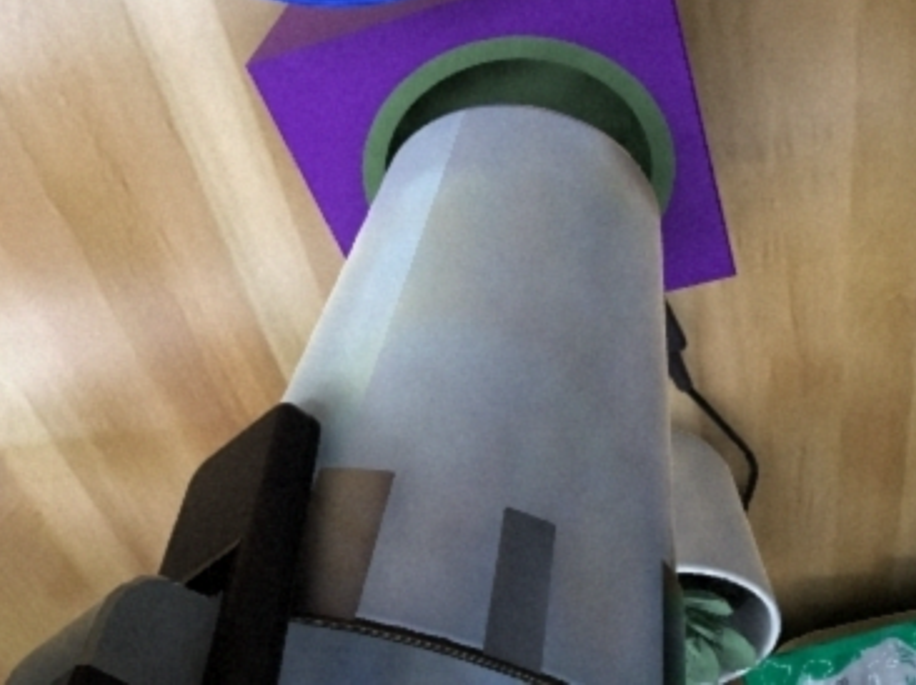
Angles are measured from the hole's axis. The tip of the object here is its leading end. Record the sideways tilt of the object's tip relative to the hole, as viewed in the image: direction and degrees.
Right, 11°
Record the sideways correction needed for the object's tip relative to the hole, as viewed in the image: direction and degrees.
Left, 11°
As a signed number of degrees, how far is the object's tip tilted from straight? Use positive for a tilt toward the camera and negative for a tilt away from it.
+10°
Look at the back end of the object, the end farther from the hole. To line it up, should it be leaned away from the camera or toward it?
Toward it
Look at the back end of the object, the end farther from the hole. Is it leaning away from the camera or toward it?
Away
